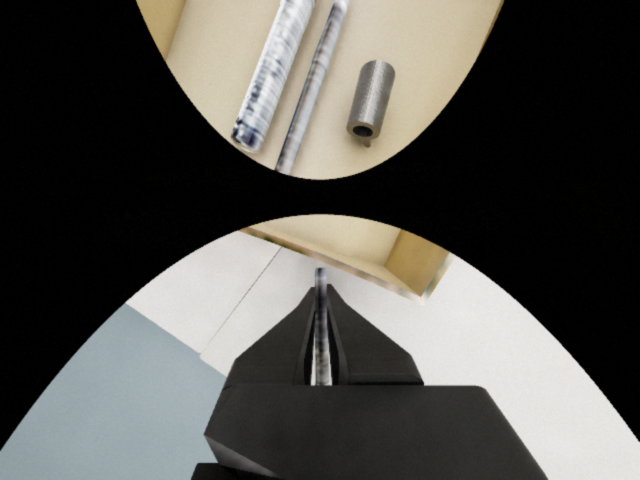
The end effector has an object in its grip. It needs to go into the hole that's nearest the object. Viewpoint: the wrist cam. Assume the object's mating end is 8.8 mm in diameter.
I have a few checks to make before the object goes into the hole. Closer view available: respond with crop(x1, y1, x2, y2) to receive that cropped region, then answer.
crop(170, 30, 500, 360)
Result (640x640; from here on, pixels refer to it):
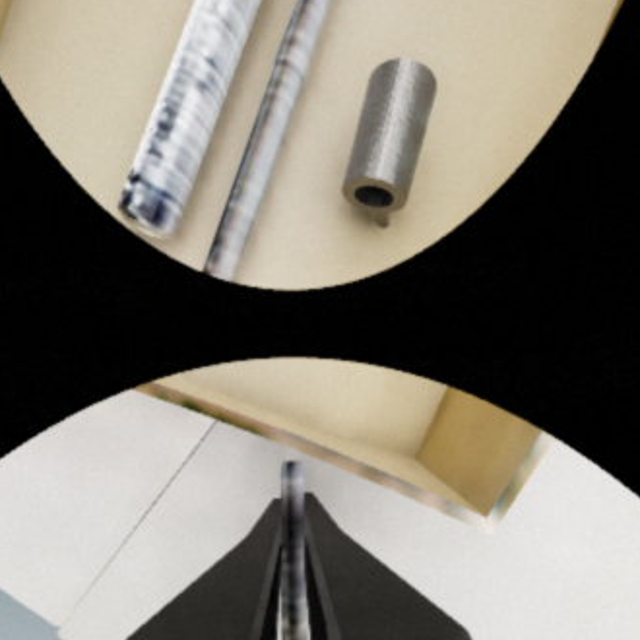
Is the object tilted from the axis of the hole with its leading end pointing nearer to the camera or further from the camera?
further
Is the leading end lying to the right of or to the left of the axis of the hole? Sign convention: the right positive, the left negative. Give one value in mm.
-4.8
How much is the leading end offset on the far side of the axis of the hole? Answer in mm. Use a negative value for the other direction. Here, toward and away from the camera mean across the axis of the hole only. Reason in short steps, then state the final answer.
Leading end at (291, 460), hole at (373, 196)
Gap along the axis ≈ 95.9 mm
Pushed straight in, it lands at (362, 182)
Its miss has a component of 11.9 px nearer to the camera
Scale that way ≈ 1.55 px/mm
Offset = 11.9 / 1.55 = 7.7 mm
So: -7.7
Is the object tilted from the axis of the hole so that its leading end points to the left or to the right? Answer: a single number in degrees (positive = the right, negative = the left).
-15
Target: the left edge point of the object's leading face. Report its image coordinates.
(280, 460)
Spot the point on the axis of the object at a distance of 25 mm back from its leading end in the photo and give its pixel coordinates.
(292, 531)
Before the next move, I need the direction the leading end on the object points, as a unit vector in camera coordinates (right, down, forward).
[-0.02, -1.00, -0.02]
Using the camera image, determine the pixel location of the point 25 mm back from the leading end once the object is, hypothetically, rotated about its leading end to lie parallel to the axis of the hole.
(274, 527)
